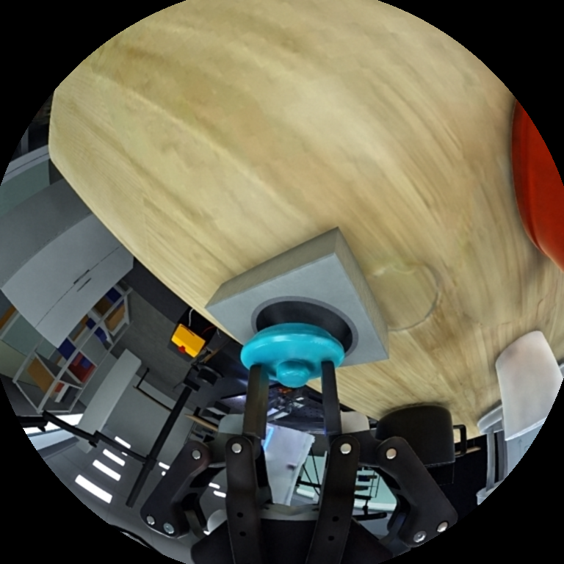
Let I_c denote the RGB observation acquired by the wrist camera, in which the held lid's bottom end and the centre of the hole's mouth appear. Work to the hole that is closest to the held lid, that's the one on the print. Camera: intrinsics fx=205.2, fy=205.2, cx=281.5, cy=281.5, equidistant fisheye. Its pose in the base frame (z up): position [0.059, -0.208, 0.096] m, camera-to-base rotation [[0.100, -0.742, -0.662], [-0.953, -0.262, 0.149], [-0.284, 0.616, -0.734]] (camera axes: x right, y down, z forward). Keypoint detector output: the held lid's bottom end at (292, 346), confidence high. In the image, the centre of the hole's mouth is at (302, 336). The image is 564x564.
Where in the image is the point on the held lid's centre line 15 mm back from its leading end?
(292, 370)

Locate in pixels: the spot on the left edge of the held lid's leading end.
(250, 343)

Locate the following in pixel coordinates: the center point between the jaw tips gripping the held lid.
(293, 370)

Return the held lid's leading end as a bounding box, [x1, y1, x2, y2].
[250, 321, 333, 364]

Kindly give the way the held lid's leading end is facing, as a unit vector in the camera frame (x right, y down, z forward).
[0.02, -0.66, 0.75]

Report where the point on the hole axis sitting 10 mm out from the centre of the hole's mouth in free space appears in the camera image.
(298, 350)

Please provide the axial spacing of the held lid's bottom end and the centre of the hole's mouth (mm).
7

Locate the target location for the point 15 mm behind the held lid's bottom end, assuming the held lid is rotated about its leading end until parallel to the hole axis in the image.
(284, 368)

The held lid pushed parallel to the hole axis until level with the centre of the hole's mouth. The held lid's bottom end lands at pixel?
(295, 337)

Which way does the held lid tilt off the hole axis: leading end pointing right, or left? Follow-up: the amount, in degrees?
16° left

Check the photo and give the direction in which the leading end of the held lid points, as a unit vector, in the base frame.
[0.00, 0.27, -0.96]

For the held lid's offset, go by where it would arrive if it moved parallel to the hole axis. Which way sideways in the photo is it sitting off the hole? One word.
left

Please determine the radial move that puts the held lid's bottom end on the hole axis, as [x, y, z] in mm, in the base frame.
[3.0, -4.0, 0.0]

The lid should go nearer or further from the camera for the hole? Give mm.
Nearer, 3 mm.

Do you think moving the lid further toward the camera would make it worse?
No

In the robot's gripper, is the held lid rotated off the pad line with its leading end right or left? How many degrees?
0°
